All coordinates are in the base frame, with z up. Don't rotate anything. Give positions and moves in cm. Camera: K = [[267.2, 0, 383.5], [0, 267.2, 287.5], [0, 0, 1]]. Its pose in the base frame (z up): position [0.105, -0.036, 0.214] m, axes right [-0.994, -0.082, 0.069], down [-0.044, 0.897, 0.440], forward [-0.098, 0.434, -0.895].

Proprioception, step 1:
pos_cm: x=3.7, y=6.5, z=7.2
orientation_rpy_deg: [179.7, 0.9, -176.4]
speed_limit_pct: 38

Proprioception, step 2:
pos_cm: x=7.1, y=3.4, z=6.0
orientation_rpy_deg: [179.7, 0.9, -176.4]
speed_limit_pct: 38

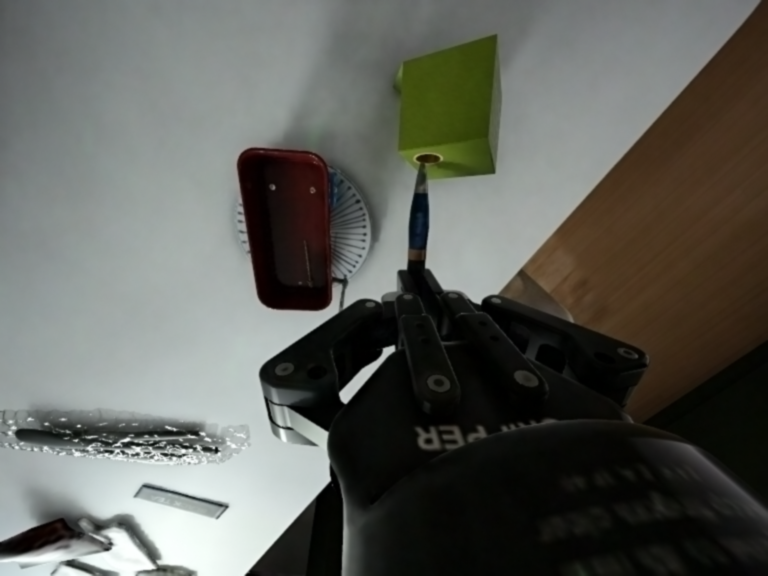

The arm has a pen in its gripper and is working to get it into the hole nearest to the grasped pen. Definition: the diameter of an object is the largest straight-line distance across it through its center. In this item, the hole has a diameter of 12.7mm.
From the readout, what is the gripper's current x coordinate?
7.1
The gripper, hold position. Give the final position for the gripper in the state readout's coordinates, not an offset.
x=7.1, y=3.4, z=6.0
